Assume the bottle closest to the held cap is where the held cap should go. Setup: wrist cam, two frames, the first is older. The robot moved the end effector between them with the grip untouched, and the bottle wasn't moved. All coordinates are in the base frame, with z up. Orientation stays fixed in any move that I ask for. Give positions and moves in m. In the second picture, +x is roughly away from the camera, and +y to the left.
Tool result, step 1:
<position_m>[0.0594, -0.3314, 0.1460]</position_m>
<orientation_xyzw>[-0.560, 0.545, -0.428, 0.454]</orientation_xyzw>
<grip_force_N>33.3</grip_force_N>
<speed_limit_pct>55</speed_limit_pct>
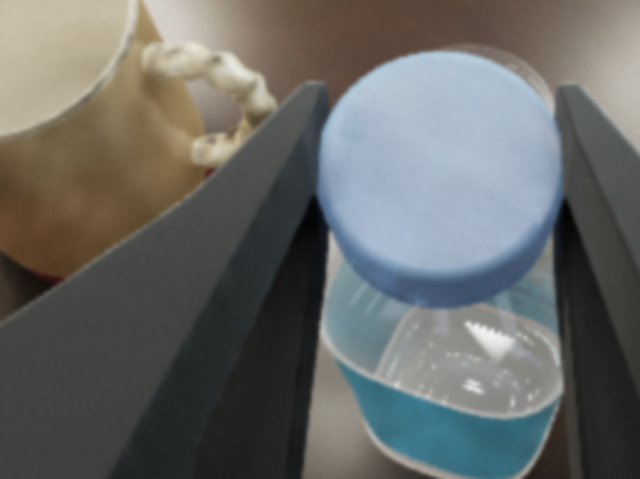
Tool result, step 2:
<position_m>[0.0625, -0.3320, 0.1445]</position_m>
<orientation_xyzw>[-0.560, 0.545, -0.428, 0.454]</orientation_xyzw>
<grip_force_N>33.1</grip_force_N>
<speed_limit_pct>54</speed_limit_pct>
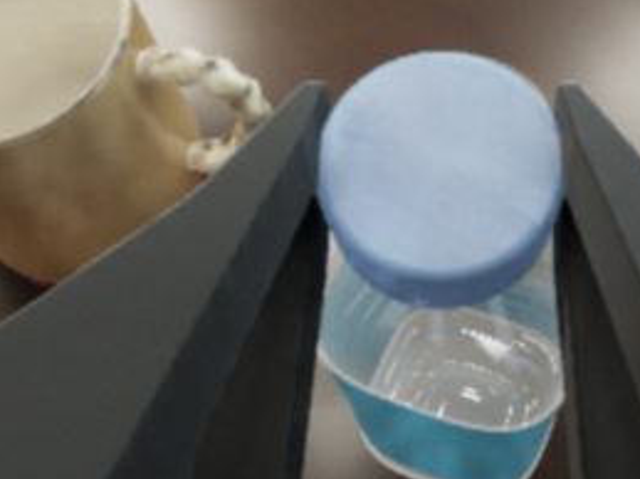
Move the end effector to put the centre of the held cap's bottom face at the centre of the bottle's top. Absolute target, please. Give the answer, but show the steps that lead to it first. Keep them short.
Now at [0.0625, -0.3320, 0.1445]
Move by [0.0144, -0.0021, -0.0029]
x: 0.0625 + 0.0144 = 0.0769
y: -0.3320 - 0.0021 = -0.3341
z: 0.1445 - 0.0029 = 0.1416
Final answer: [0.0769, -0.3341, 0.1416]
